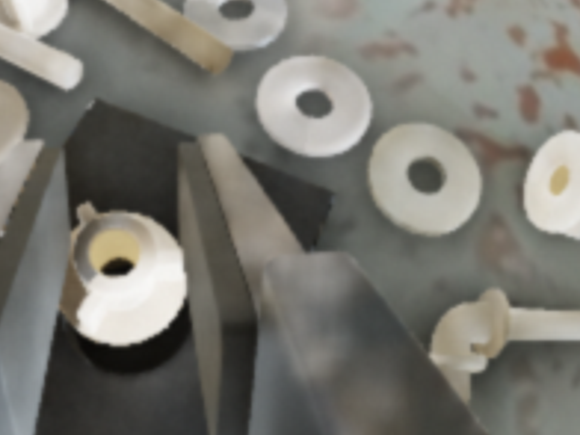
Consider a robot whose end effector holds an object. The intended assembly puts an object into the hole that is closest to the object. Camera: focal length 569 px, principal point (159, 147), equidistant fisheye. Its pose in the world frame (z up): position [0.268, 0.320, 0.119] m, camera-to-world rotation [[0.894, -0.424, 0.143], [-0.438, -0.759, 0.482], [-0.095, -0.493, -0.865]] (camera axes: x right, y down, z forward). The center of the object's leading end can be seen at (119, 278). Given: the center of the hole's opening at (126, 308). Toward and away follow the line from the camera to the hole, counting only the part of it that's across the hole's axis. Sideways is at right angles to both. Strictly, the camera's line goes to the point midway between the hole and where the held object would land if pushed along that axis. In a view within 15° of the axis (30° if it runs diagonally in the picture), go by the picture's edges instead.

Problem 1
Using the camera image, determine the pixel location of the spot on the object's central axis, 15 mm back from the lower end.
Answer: (115, 258)
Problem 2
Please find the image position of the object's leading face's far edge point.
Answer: (87, 223)
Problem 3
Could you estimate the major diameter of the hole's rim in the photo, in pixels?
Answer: 134 px
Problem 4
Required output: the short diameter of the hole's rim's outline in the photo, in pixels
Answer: 128 px
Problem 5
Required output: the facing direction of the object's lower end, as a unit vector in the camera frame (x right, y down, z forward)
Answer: [-0.03, 0.43, 0.90]
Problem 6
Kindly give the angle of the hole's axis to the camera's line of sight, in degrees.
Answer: 16 degrees
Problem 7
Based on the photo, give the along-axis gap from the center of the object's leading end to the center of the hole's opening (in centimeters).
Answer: 0.4 cm
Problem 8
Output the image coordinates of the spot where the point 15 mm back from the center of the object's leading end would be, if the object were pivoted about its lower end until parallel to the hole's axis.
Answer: (104, 251)
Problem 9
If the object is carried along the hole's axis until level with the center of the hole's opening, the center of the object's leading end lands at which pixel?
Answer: (123, 285)
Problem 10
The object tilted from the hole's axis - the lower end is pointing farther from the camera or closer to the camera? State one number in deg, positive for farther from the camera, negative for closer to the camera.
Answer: +7
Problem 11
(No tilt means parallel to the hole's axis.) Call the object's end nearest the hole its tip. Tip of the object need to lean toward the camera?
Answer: Yes
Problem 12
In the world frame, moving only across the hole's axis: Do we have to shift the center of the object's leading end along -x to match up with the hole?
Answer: yes
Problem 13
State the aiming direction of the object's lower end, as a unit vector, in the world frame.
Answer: [-0.08, 0.12, -0.99]
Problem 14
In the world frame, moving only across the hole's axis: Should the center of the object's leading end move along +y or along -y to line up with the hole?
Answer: -y
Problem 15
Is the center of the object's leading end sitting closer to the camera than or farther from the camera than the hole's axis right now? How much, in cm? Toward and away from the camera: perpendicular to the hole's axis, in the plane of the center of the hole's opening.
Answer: farther, 0.4 cm
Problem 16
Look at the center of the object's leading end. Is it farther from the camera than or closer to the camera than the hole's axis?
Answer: farther
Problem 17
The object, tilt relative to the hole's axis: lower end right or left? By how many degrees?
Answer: left, 4 degrees
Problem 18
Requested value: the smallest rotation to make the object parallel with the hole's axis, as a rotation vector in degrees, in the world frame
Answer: [-7, -4, 0]
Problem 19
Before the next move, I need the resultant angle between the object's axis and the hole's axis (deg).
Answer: 8 degrees
